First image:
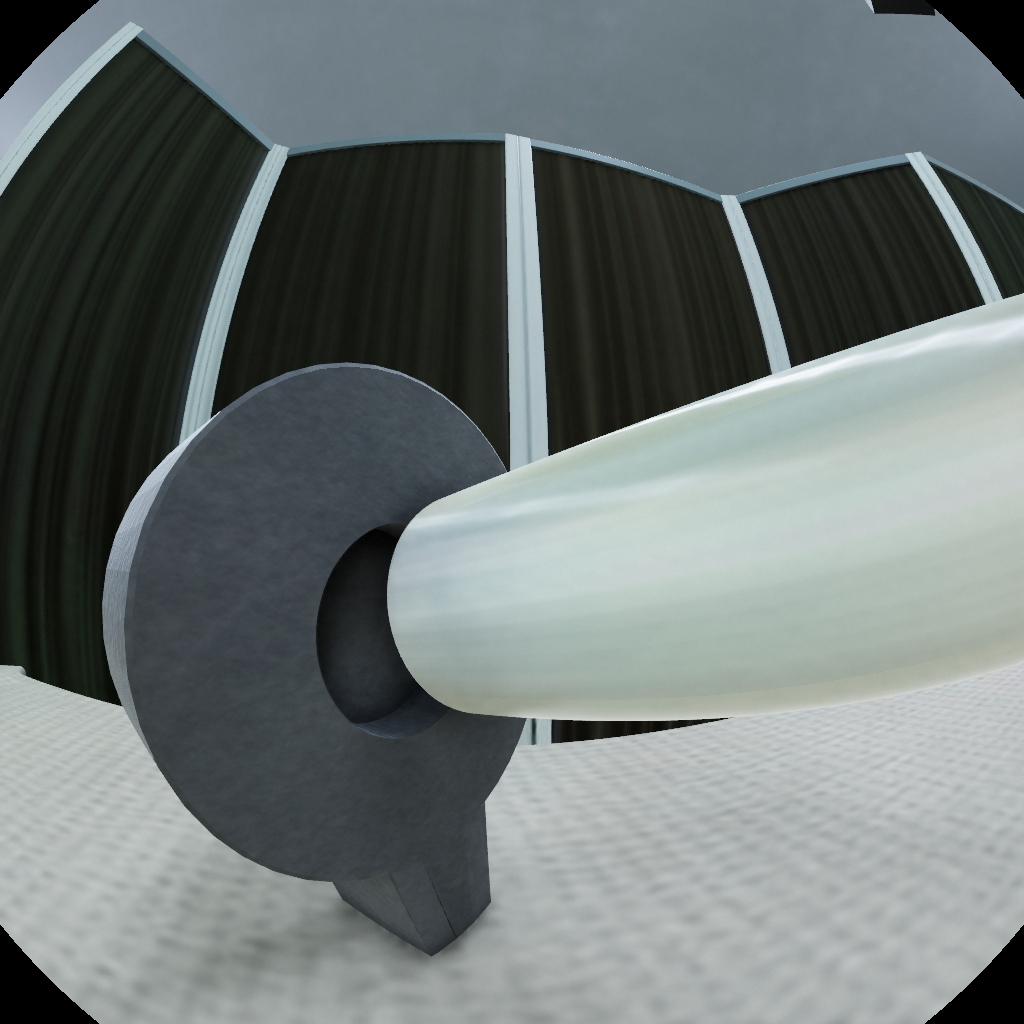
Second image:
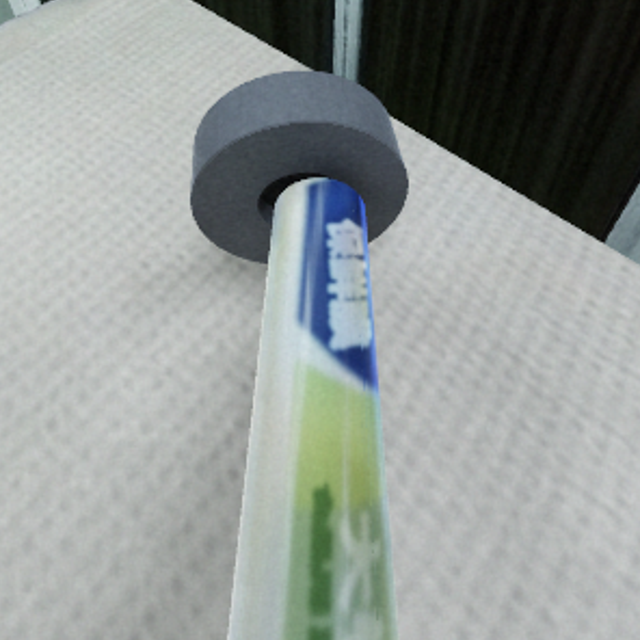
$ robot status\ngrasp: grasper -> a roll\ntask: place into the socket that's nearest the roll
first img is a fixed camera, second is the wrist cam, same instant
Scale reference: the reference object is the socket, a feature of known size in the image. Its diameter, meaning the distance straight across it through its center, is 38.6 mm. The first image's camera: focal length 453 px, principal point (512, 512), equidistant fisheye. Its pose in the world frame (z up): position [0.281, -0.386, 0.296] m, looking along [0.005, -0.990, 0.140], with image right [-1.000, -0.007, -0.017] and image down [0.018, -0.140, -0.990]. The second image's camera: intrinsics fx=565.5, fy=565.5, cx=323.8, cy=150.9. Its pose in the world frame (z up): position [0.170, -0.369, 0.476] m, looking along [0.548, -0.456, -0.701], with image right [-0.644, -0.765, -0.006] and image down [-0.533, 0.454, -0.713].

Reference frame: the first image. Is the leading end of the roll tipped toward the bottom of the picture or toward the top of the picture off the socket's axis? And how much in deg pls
7° down
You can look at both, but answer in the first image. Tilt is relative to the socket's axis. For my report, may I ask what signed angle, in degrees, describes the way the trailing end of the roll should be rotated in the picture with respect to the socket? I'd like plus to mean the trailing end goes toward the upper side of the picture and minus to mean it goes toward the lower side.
-7°
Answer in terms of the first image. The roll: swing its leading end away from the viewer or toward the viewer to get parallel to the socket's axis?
Toward
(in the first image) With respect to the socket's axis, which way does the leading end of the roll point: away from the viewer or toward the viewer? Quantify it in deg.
8° away
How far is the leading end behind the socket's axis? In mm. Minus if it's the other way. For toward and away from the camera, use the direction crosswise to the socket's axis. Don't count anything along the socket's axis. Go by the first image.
6.2
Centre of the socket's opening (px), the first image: (409, 631)
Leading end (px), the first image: (473, 603)
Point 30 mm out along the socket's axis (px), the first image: (563, 645)
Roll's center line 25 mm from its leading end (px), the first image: (597, 583)
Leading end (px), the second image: (319, 210)
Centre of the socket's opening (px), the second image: (301, 203)
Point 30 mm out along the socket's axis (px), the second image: (309, 260)
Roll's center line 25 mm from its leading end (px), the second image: (319, 254)
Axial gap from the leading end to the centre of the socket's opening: 9.1 mm
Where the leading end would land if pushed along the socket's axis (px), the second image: (317, 194)
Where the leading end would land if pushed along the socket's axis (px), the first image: (435, 602)
